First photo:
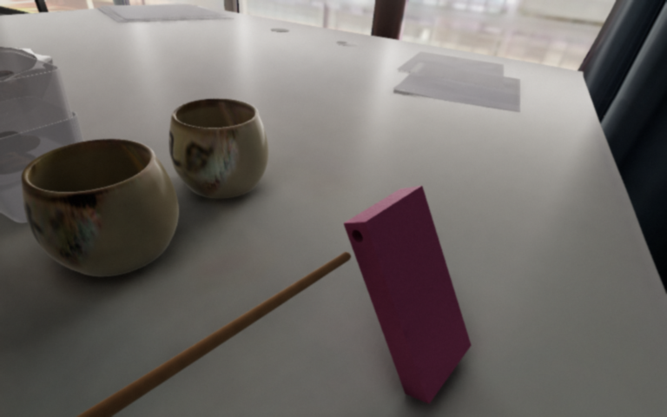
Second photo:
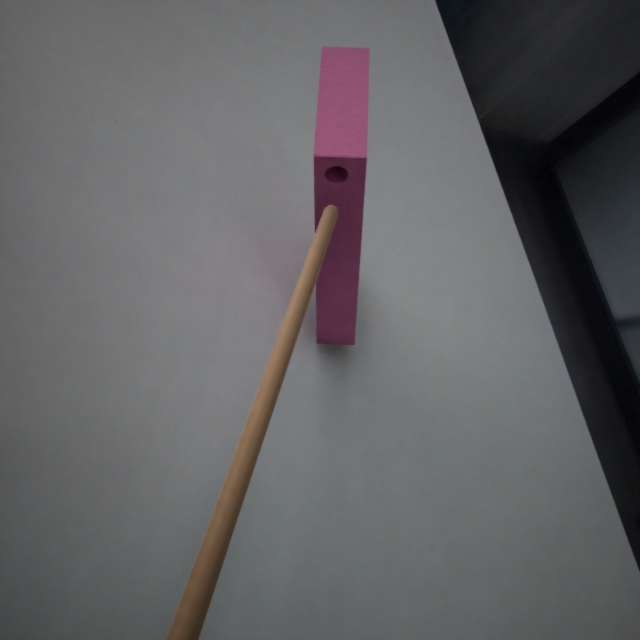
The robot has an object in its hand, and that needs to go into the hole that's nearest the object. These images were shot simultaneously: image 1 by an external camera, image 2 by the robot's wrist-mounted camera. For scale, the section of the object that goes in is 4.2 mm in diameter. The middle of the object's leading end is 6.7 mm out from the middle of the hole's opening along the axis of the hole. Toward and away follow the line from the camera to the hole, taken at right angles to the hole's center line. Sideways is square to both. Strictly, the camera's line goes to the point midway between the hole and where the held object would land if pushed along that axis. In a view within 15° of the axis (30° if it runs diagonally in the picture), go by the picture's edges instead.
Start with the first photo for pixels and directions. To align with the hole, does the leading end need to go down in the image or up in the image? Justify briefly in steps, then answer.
Leading end at [349, 254], hole at [357, 236]
Gap along the axis ≈ 6.7 mm
Pushed straight in, it lands at [360, 246]
Its miss has a component of 10.3 px down in the image
Scale that way ≈ 2.39 px/mm
Offset = 10.3 / 2.39 = 4.3 mm
Answer: up
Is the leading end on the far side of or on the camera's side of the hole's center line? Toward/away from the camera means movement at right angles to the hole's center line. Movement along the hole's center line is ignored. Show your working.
The first photo: leading end at [349, 254], hole at [357, 236]
The second photo: leading end at [332, 207], hole at [336, 174]
Let g be the gap along the axis, d the offset away from the first photo's camera, and s the offset downward in the first photo
s ≈ 4.3 mm
In the first photo it looks 6.7 mm out along the axis: 0.78 g + 0.63 d - 0.01 s = 6.7
In the second photo it looks -0.5 mm across the axis (right is positive): -0.91 d + 0.41 s = -0.5
Solving: g = 6.6 mm, d = 2.5 mm
Answer: far side
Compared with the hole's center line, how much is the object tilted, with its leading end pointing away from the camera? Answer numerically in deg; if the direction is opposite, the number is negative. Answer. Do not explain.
-13
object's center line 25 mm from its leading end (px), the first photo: [298, 286]
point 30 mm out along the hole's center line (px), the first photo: [304, 271]
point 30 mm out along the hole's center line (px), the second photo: [331, 268]
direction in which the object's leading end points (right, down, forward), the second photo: [0.27, -0.84, 0.48]
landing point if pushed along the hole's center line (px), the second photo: [333, 187]
